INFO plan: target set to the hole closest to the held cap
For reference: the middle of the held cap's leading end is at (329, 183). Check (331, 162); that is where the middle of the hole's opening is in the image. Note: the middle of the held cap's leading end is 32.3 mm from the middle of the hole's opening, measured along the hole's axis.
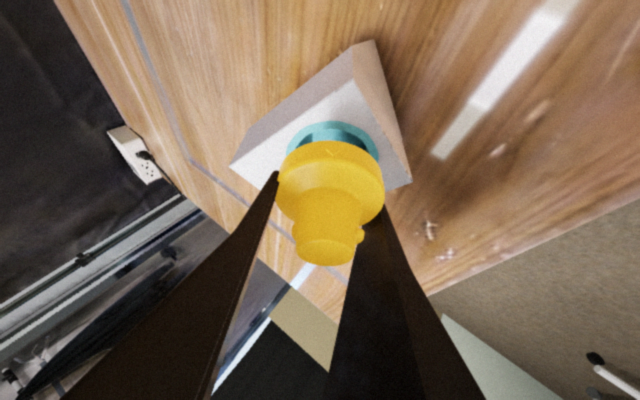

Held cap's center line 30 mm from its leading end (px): (324, 253)
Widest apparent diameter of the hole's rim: 77 px
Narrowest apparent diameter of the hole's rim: 59 px
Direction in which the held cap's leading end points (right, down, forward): [0.08, -0.77, 0.64]
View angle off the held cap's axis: 46 degrees
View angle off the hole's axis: 40 degrees
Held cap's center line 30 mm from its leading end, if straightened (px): (324, 253)
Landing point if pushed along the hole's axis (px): (332, 136)
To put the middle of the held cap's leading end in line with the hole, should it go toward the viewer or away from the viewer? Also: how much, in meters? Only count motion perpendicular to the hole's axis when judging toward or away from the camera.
Away, 0.0170 m
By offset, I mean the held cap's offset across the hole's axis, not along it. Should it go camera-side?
No.
